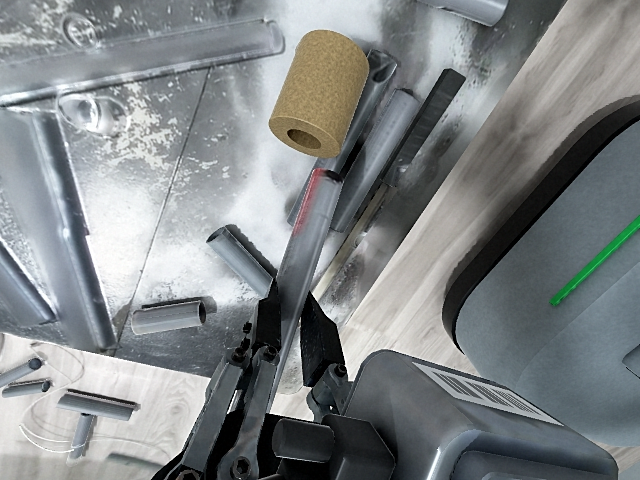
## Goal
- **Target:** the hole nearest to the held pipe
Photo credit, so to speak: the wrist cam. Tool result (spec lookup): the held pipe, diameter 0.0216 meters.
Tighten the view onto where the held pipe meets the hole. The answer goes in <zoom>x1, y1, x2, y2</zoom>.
<zoom>230, 60, 440, 270</zoom>
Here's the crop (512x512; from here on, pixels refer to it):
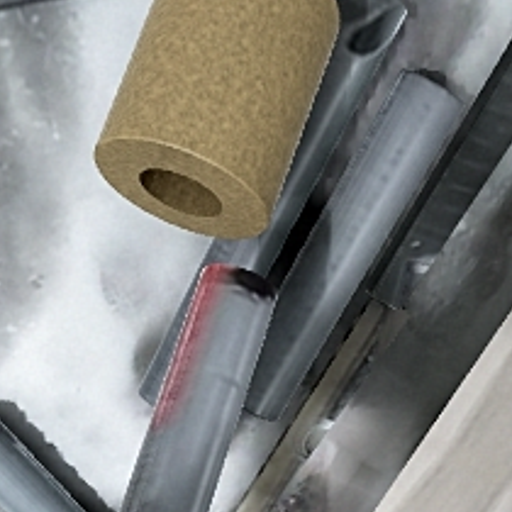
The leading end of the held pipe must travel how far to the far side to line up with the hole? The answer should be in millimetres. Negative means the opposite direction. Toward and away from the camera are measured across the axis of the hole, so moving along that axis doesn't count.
-7
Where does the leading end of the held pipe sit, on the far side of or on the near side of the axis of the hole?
Far side
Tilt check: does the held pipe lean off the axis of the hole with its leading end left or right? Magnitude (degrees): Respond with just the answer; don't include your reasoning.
1 deg left
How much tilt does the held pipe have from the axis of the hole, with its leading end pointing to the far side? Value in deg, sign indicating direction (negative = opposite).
6
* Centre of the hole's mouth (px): (181, 194)
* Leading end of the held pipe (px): (239, 284)
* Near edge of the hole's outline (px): (184, 175)
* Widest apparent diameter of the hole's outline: 90 px
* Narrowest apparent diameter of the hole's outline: 34 px
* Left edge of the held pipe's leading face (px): (202, 270)
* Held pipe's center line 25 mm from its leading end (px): (211, 369)
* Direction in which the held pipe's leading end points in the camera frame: [0.30, -0.93, 0.19]
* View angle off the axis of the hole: 68 deg
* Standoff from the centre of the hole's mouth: 15 mm
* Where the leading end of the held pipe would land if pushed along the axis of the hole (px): (257, 235)
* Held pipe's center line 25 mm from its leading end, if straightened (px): (208, 370)
